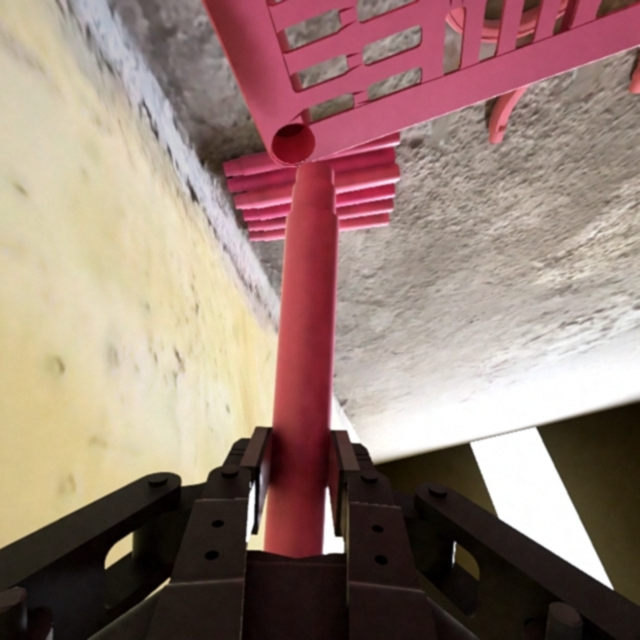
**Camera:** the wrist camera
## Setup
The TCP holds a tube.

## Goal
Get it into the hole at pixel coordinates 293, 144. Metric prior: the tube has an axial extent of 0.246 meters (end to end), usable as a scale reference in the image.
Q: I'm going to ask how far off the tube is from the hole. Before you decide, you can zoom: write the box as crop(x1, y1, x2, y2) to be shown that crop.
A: crop(210, 60, 480, 330)
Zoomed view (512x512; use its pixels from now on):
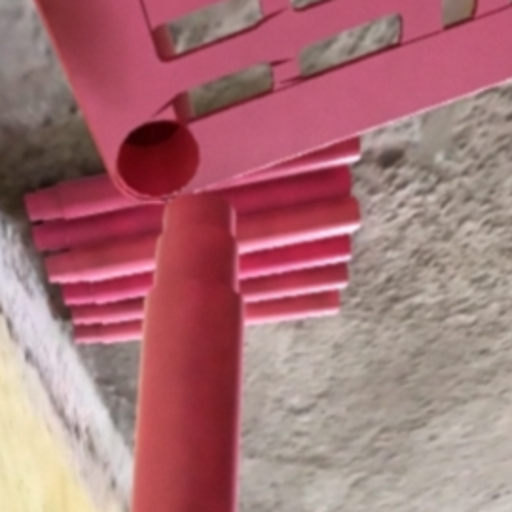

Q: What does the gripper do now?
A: Tilt the tube's back end 17° to the right and 16° nearer to the camera, pivoting on its leading end. Shift the tube 7 mm to the left and 7 mm nearer to the camera. Then guide it straight in.
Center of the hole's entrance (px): (158, 160)
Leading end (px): (199, 214)
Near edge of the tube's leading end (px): (191, 192)
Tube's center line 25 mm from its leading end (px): (195, 305)
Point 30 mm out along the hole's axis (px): (179, 239)
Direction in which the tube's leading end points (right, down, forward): [0.05, -0.98, 0.20]
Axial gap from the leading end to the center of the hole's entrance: 15 mm
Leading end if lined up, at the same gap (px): (168, 197)
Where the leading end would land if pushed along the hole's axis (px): (189, 177)
